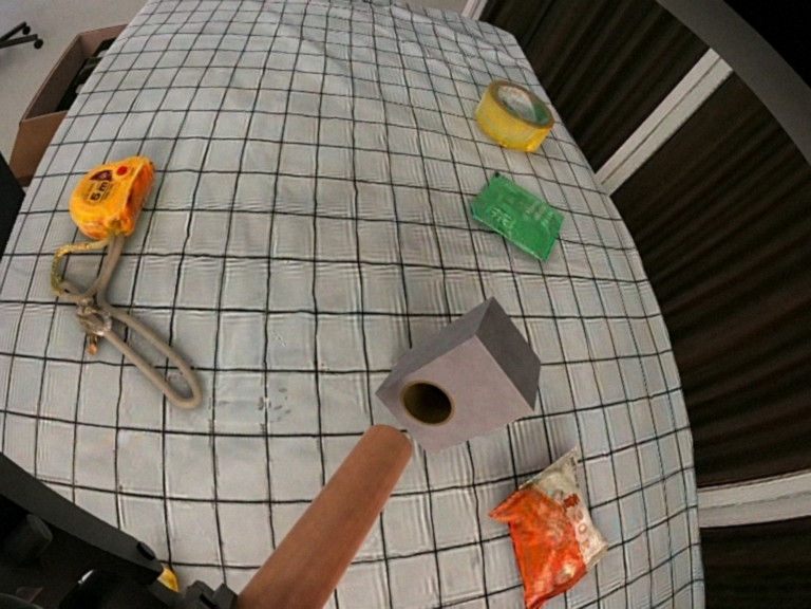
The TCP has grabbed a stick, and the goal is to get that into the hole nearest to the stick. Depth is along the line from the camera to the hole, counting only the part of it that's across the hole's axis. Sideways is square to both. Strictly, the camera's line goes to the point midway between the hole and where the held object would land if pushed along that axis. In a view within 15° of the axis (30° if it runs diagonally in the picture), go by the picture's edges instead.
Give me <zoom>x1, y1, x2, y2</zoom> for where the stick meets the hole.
<zoom>280, 309, 580, 609</zoom>
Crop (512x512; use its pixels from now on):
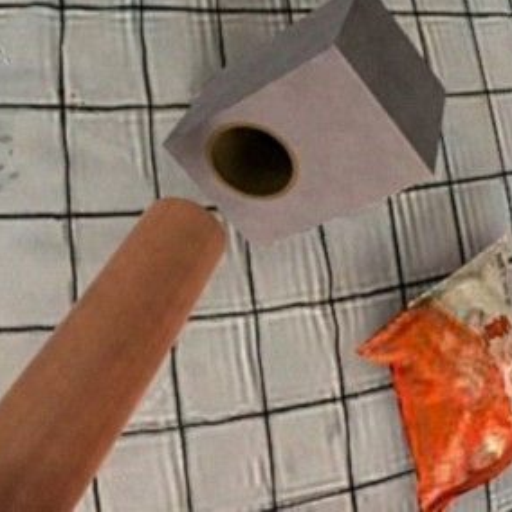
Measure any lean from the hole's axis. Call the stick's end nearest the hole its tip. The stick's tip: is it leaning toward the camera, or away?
away
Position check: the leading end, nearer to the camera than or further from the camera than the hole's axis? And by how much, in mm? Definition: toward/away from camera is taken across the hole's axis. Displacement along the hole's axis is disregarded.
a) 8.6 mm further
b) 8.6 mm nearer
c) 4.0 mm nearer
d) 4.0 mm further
a
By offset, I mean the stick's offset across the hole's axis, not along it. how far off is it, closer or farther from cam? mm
farther, 8.6 mm
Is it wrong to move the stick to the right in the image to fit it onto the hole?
No
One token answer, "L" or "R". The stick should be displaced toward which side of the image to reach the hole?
R
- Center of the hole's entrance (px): [251, 162]
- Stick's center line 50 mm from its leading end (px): [105, 352]
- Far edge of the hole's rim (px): [235, 189]
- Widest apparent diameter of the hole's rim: 86 px
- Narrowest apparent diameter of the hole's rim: 64 px
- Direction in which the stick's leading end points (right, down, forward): [0.35, -0.33, 0.87]
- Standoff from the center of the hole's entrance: 30.9 mm
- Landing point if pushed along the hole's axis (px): [223, 169]
